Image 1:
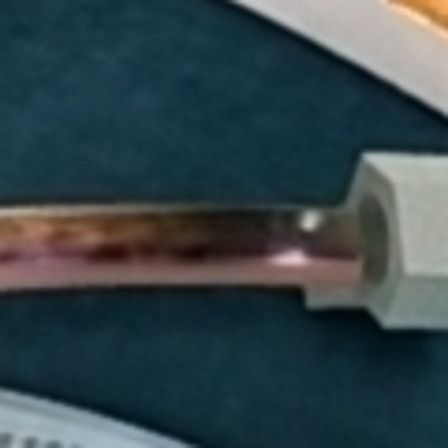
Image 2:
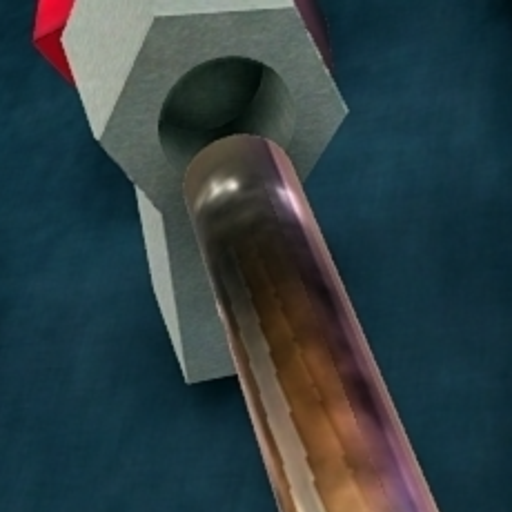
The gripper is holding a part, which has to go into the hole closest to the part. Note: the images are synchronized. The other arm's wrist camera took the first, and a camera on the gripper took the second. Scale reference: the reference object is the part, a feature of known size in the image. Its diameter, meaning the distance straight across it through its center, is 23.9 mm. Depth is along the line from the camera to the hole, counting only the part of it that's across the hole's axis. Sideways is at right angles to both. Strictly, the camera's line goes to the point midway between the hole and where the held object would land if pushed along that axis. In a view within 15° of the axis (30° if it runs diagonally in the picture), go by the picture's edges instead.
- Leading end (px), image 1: (353, 248)
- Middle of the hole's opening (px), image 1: (372, 239)
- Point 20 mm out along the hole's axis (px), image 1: (303, 239)
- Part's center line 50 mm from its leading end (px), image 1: (179, 243)
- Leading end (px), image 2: (238, 181)
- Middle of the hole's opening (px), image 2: (228, 126)
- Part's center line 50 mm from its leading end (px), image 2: (299, 352)
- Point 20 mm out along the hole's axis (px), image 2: (258, 185)
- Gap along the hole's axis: 2.1 mm
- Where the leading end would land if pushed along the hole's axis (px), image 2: (235, 175)
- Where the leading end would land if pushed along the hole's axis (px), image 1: (360, 248)

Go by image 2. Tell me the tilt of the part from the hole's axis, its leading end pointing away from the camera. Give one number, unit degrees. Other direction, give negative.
-0.1

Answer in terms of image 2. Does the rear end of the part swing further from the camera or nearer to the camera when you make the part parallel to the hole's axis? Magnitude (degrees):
Nearer, 0.1°

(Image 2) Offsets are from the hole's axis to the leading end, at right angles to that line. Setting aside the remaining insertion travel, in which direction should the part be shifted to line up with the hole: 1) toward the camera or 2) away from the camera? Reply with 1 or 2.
1

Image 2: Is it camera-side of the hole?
No.

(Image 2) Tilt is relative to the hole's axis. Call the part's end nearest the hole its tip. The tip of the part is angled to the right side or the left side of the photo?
It is angled to the right side.

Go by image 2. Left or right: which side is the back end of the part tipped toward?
Left
